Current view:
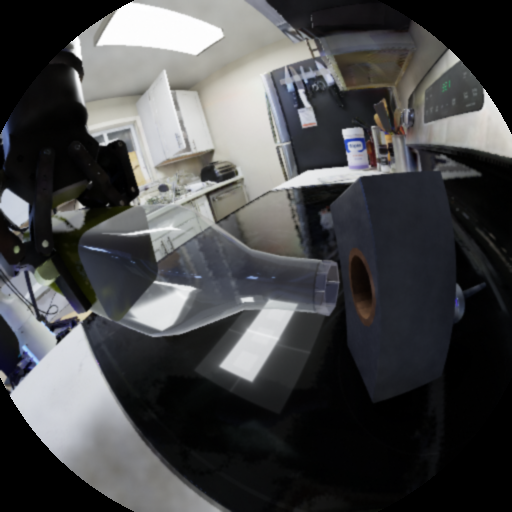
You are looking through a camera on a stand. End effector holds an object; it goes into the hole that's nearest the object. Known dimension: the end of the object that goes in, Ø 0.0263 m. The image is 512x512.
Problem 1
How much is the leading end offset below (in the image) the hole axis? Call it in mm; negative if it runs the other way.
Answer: -2.6
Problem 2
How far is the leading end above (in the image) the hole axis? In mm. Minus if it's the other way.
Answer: 2.6
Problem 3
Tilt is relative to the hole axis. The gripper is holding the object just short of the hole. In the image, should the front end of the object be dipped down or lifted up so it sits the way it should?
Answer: up
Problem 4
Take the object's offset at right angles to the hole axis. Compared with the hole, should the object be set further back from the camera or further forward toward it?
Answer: Further back
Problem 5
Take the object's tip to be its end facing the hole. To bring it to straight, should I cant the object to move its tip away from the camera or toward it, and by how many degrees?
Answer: Tip toward the camera, 7°
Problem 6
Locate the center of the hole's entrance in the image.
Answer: (360, 287)
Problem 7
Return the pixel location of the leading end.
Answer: (331, 287)
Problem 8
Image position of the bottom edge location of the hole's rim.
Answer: (364, 318)
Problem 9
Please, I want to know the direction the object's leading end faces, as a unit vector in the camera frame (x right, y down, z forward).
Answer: [0.99, 0.09, -0.14]
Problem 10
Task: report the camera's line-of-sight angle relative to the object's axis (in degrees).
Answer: 75
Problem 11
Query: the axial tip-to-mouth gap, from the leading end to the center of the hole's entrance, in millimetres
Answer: 14.7
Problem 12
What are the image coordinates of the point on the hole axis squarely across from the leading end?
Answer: (331, 293)
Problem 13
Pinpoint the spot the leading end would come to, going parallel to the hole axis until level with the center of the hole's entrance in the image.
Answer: (360, 281)
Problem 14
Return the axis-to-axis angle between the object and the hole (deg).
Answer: 16
